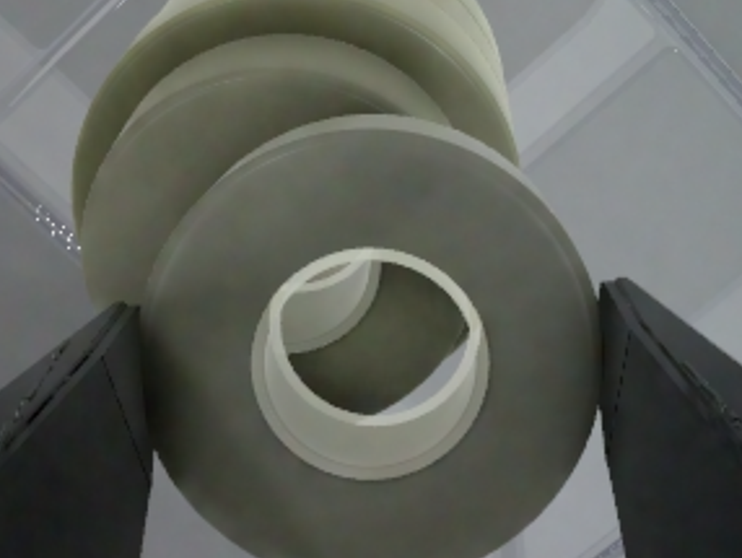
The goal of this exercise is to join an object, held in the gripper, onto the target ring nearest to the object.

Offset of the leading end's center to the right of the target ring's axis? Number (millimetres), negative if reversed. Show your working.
Leading end at (375, 322), target ring at (279, 263)
Gap along the axis ≈ 10.5 mm
Pushed straight on, it lands at (378, 284)
Its miss has a component of 100.4 px right
Scale that way ≈ 8.44 px/mm
Offset = 100.4 / 8.44 = 11.9 mm
Answer: 11.9
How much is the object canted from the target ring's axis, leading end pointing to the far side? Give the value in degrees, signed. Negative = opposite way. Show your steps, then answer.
If it were straight, the object would be seen about 26° from end-on
It's seen about 14° from end-on
Its rear end leans 26 - 14 = 12° to the near side, so its leading end points to the far side
Answer: 12
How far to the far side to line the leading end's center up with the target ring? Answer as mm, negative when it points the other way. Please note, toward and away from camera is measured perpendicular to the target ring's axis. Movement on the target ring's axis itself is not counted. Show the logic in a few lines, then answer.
Leading end at (375, 322), target ring at (279, 263)
Gap along the axis ≈ 10.5 mm
Pushed straight on, it lands at (378, 284)
Its miss has a component of 6.0 px to the far side
Scale that way ≈ 7.7 px/mm
Offset = 6.0 / 7.7 = 0.8 mm
Answer: -0.8
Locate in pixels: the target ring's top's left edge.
(77, 234)
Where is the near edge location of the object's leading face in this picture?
(409, 115)
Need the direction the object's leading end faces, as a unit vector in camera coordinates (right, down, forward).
[-0.03, -0.13, 0.99]
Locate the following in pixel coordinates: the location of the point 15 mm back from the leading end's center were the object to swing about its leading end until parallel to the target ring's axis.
(370, 387)
